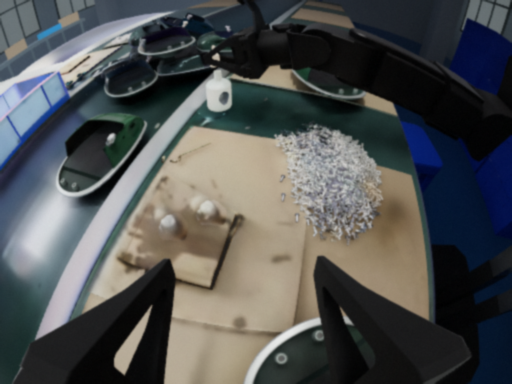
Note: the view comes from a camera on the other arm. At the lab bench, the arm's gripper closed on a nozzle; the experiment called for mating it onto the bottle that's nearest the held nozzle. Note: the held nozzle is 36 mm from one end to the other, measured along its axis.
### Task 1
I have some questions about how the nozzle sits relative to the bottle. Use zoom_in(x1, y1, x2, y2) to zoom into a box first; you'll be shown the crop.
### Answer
zoom_in(170, 0, 270, 100)
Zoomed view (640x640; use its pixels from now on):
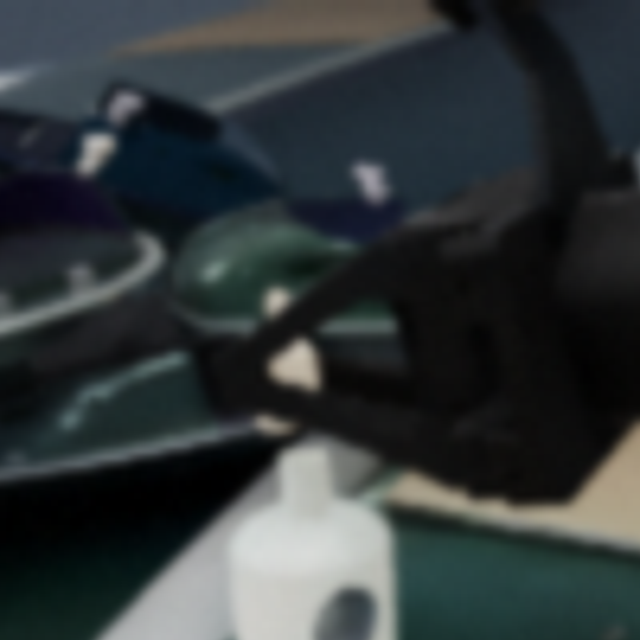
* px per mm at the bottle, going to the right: 3.7
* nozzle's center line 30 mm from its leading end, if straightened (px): [282, 315]
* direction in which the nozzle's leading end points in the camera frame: [0.04, 0.62, 0.79]

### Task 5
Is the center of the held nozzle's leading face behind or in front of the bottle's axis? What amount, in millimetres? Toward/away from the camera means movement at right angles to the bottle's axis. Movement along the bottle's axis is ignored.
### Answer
Hard to tell from this view: somewhere between 16.0 mm in front and 4.0 mm behind. I'd look again from closer, or from another side.
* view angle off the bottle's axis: 68°
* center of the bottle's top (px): [303, 456]
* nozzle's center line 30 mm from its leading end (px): [275, 316]
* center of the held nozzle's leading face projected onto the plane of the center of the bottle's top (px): [293, 458]
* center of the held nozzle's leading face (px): [290, 419]
